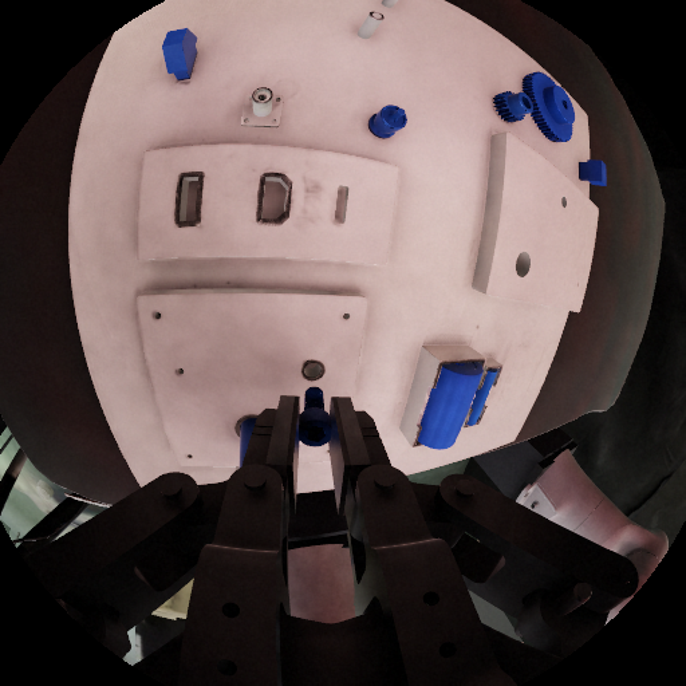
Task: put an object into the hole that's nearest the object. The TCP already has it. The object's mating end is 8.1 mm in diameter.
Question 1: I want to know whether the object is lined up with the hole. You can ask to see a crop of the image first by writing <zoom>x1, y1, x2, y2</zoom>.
<zoom>240, 300, 380, 440</zoom>
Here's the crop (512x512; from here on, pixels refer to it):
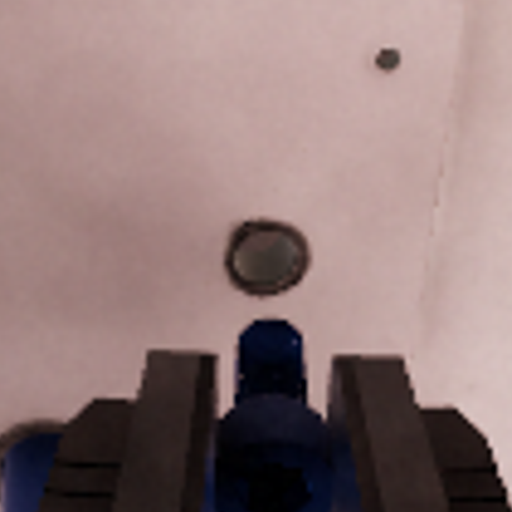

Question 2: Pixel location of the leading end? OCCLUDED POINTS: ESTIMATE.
[270, 344]

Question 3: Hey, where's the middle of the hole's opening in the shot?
[265, 258]

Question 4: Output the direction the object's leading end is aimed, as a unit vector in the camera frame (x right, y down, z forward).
[-0.11, -0.34, 0.93]

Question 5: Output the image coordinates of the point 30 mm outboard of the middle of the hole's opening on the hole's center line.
[311, 389]

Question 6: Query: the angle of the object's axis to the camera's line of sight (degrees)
31

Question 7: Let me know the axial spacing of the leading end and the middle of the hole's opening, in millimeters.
20.3

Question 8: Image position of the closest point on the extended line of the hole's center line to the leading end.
[294, 341]

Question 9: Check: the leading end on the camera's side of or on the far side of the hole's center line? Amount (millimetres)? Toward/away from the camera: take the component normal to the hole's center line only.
0.7 mm to the camera's side

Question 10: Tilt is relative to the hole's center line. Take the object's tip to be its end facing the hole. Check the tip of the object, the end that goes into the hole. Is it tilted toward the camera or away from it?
Away from it

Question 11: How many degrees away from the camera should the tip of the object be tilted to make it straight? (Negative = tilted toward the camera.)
-7°

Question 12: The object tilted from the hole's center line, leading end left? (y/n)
no

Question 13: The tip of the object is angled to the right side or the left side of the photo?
It is angled to the right side.
